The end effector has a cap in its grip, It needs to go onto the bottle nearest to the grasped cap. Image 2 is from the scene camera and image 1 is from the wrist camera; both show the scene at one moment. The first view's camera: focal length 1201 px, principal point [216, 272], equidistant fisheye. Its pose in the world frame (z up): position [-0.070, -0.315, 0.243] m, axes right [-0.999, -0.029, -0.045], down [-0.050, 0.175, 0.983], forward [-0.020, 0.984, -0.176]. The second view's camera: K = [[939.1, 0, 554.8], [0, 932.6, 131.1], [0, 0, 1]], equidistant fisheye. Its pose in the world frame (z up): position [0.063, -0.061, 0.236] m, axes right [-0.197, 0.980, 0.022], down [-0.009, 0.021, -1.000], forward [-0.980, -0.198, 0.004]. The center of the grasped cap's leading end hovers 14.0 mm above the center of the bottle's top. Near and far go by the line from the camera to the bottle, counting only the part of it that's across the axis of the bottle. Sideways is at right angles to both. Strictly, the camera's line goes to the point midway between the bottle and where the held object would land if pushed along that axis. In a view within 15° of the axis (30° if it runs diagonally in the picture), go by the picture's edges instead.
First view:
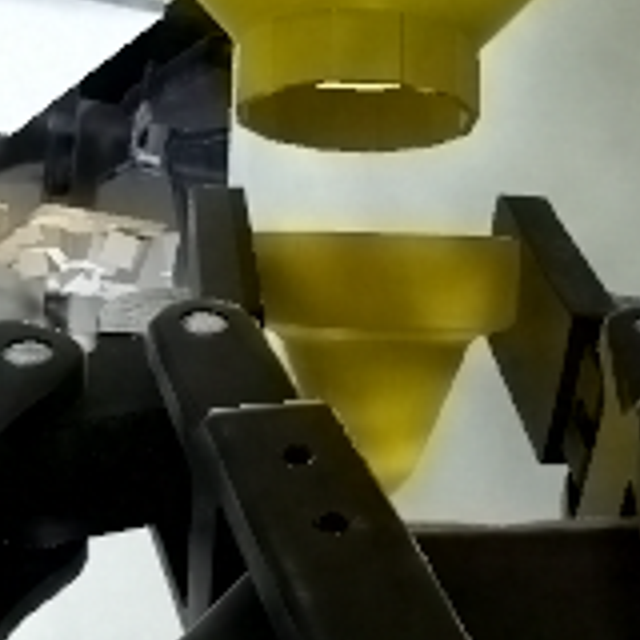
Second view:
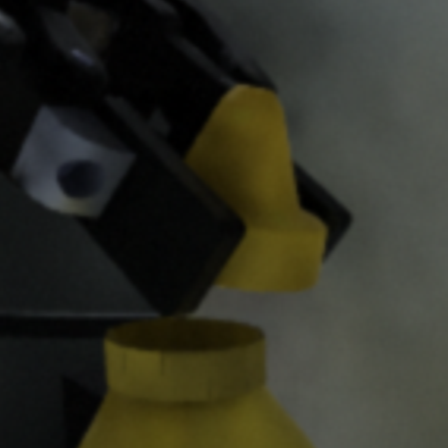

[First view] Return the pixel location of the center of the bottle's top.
[356, 119]

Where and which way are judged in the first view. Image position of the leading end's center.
[377, 235]

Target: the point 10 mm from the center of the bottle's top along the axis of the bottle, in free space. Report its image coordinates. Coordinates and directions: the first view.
[355, 193]

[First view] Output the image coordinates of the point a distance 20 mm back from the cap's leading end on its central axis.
[373, 383]

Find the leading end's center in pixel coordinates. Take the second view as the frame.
[222, 264]

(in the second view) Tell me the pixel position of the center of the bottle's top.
[184, 333]

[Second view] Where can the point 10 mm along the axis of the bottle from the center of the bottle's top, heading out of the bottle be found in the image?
[183, 283]

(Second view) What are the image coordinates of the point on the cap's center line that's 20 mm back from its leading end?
[240, 164]

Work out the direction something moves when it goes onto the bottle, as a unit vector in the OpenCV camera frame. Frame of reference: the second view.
[-0.02, 1.00, 0.00]

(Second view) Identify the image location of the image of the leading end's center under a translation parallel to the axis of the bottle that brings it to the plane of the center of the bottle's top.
[224, 333]

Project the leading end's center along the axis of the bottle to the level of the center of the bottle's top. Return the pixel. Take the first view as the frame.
[379, 136]

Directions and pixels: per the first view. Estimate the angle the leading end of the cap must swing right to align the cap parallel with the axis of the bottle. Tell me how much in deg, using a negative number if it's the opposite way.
0

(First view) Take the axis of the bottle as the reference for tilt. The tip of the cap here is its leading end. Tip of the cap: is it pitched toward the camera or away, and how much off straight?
Toward, 11°

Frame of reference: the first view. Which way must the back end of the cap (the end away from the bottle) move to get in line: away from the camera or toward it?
Toward it

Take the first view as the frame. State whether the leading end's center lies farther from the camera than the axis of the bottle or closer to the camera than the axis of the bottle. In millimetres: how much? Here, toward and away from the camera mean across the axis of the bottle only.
7.3 mm farther

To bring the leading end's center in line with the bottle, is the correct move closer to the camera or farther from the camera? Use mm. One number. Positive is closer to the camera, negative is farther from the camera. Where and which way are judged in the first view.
7.3

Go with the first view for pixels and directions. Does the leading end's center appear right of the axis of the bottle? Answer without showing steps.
yes

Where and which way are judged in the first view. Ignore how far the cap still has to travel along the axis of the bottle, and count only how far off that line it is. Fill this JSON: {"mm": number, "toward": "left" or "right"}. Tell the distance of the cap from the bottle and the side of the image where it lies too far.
{"mm": 3.1, "toward": "right"}

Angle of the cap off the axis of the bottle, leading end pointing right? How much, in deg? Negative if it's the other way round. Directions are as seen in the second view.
-10

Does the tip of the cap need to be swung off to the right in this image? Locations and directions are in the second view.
Yes.
